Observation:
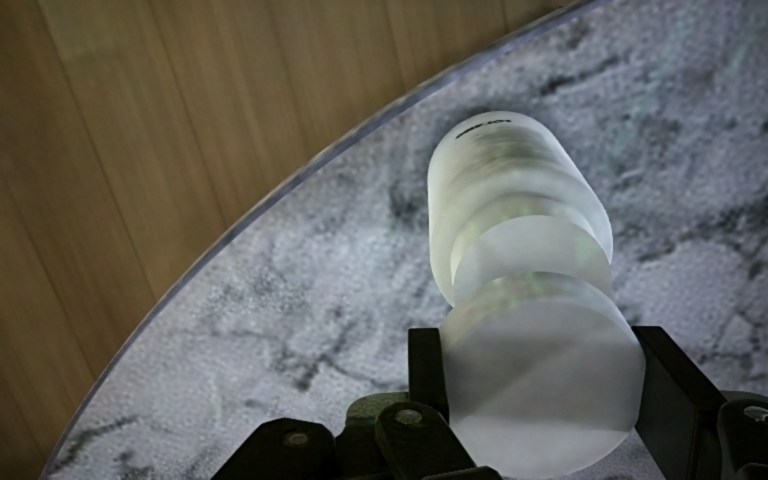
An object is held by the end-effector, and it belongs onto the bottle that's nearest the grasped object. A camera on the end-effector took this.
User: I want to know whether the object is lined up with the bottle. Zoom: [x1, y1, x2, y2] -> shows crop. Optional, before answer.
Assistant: [358, 70, 768, 480]
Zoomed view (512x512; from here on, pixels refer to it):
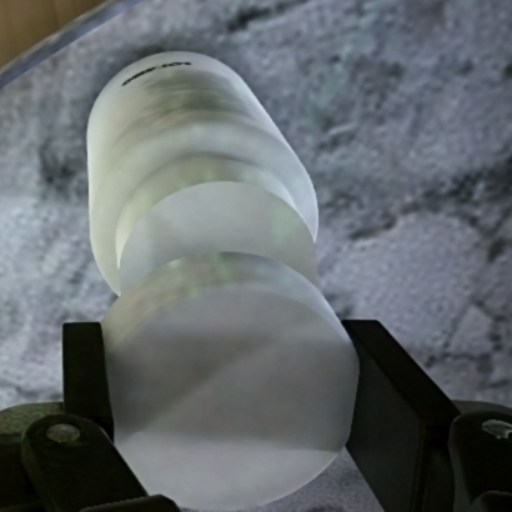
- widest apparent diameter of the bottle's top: 200 px
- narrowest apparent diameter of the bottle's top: 174 px
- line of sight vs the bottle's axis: 28°
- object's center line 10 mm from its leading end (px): (225, 395)
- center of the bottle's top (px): (217, 273)
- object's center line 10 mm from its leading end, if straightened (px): (222, 396)
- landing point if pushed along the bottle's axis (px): (198, 305)

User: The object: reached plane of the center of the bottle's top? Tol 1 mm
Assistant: no
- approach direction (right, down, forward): [0.05, -0.38, 0.92]
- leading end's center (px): (214, 365)
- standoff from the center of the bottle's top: 23 mm

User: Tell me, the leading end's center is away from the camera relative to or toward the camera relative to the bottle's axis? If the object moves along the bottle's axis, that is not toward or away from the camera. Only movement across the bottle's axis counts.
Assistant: away

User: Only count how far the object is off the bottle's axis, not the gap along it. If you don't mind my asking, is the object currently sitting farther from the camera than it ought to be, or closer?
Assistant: farther
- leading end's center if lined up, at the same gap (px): (235, 330)
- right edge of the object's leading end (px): (339, 329)

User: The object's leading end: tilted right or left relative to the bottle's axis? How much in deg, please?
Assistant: left, 3°

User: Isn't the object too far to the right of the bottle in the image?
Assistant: No

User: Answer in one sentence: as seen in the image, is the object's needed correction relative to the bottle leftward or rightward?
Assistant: Its needed correction is rightward.
